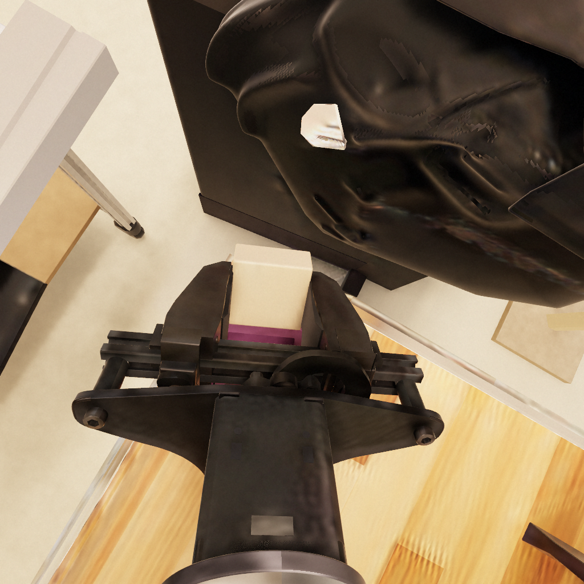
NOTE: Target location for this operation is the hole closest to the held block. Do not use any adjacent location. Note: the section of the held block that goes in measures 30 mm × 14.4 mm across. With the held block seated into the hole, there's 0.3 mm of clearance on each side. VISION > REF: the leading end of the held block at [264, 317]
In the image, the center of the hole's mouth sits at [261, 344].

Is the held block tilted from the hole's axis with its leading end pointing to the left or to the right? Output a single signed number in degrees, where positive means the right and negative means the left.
0.1

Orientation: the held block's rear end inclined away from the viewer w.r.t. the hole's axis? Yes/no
No

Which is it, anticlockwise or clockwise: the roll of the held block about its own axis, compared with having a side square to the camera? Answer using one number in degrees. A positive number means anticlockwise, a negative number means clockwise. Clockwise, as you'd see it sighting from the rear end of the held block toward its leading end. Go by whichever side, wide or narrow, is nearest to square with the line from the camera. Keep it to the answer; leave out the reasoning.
4.0

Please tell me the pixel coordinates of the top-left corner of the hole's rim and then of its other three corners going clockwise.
[228, 331], [294, 338], [296, 358], [225, 351]

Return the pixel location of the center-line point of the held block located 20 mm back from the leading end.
[270, 278]

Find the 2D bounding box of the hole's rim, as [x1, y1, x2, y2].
[225, 331, 296, 358]

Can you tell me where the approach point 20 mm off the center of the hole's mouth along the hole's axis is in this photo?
[267, 305]

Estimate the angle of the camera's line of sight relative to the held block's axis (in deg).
52.2

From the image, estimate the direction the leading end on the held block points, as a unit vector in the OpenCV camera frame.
[-0.15, 0.82, 0.55]

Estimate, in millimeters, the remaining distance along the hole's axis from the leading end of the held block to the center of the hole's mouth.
14 mm

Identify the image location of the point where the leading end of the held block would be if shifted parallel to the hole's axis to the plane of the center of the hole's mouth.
[261, 344]
